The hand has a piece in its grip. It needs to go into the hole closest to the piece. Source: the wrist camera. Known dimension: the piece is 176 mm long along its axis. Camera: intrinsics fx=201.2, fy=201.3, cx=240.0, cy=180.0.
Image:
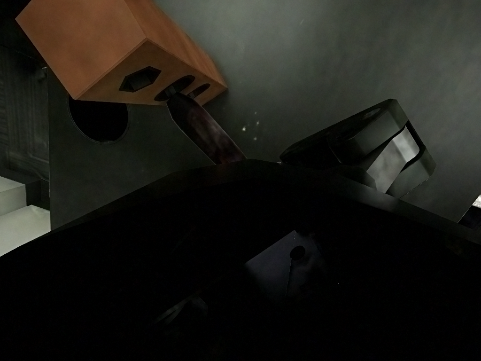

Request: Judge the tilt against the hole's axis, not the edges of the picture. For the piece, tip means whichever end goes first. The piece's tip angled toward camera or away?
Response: toward

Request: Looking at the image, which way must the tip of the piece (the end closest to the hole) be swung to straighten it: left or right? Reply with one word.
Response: right

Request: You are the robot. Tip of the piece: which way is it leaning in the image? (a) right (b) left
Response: b

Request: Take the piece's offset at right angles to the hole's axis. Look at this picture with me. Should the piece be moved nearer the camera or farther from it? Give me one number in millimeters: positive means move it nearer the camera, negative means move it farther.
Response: +4.6 mm

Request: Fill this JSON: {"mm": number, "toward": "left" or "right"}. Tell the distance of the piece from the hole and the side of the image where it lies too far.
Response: {"mm": 4.3, "toward": "left"}
